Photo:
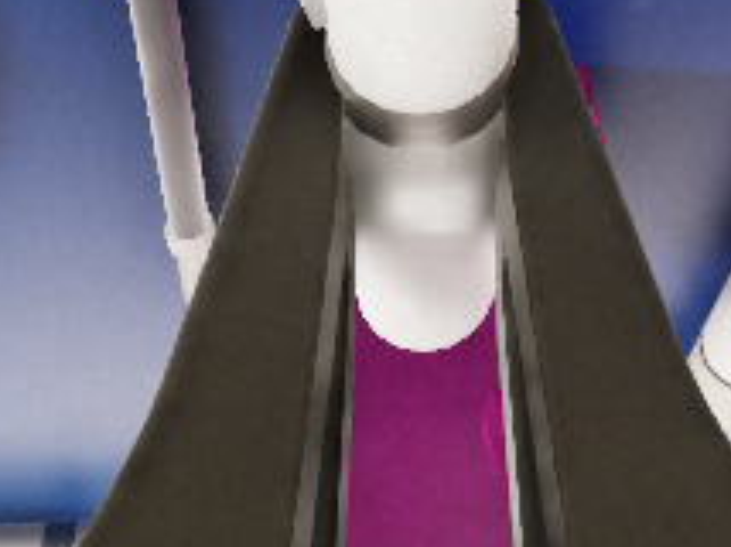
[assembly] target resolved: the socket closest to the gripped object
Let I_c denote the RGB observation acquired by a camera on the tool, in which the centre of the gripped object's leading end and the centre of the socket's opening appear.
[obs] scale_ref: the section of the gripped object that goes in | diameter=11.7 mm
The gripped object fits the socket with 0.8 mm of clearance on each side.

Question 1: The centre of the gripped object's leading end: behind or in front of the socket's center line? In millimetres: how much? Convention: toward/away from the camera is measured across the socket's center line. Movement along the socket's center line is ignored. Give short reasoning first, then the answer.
Leading end at (426, 280), socket at (552, 418)
Gap along the axis ≈ 26.9 mm
Pushed straight in, it lands at (462, 407)
Its miss has a component of 36.5 px away from the viewer
Scale that way ≈ 10.71 px/mm
Offset = 36.5 / 10.71 = 3.4 mm
=> 3.4 mm behind
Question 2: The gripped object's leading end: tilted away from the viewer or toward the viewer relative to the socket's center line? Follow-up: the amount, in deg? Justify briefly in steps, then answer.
If it were straight, the gripped object would be seen about 26° from end-on
It's seen about 21° from end-on
Its back end leans 26 - 21 = 5° toward the viewer, so its leading end points away from the viewer
=> 5 deg away
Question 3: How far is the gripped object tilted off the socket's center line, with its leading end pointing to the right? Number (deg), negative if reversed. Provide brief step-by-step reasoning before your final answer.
Leading end at (426, 280)
30 mm back along its center line: (421, 113)
If it were straight, that would be at (371, 85)
The difference has a component of 42.5 px to the right
At about 14.92 px/mm, that's 42.5 / 14.92 = 2.8 mm
Its back end leans asin(2.8 / 30) = 5° that way, so its leading end points to the left
=> -5
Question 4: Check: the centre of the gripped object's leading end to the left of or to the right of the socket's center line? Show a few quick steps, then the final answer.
Leading end at (426, 280), socket at (552, 418)
Gap along the axis ≈ 26.9 mm
Pushed straight in, it lands at (462, 407)
Its miss has a component of 85.5 px to the left
Scale that way ≈ 10.84 px/mm
Offset = 85.5 / 10.84 = 7.9 mm
=> Left
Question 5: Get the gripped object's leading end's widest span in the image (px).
143
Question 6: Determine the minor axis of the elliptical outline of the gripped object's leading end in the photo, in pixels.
133
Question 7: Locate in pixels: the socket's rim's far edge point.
(535, 350)
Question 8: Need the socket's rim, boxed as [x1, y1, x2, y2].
[483, 348, 622, 491]
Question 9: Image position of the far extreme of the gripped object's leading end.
(413, 214)
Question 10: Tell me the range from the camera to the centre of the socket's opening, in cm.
16.3 cm
